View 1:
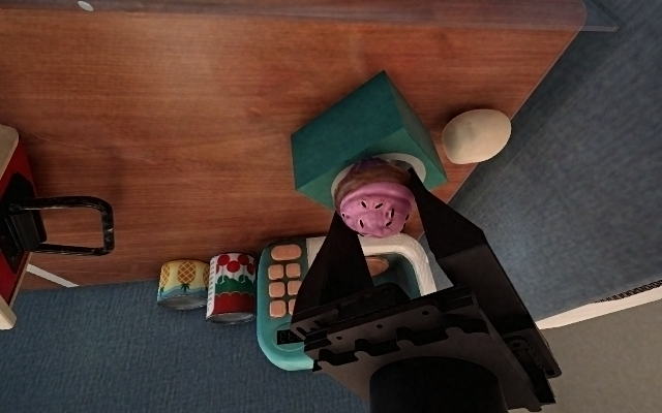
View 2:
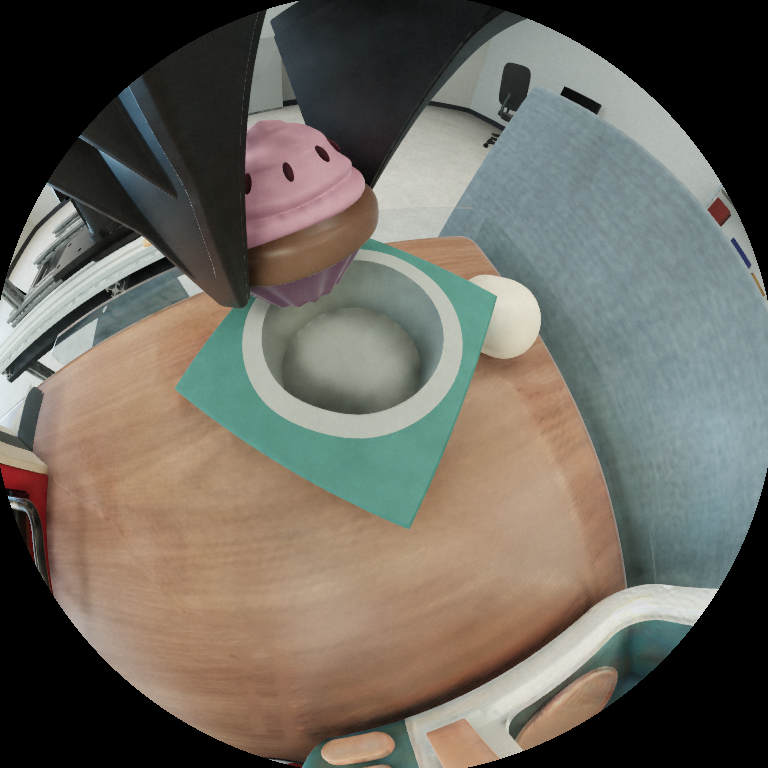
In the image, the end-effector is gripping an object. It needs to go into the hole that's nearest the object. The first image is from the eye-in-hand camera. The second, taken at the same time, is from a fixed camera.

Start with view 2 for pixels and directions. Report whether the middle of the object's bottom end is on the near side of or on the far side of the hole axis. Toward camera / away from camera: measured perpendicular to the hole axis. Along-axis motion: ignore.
Far side
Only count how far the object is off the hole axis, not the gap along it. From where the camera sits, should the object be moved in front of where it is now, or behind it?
in front
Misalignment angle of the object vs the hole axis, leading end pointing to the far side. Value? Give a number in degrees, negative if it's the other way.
-7
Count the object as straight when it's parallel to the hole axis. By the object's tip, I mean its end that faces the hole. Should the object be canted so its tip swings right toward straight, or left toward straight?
Left
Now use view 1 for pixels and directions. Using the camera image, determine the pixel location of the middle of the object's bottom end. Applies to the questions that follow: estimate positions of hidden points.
[369, 171]
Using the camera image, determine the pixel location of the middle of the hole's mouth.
[378, 184]
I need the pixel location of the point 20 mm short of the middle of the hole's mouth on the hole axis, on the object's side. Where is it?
[384, 207]
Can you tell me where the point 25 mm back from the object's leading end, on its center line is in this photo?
[375, 199]
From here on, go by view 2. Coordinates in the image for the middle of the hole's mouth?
[352, 323]
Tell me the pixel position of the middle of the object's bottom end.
[301, 280]
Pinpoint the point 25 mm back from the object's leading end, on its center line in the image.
[283, 215]
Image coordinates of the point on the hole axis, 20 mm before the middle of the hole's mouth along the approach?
[354, 279]
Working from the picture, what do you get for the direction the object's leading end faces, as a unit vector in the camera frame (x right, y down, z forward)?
[0.00, 0.45, 0.89]
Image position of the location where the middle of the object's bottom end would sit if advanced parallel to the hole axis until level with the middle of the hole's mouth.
[302, 285]
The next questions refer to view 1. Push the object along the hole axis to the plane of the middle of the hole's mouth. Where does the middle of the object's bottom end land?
[368, 167]
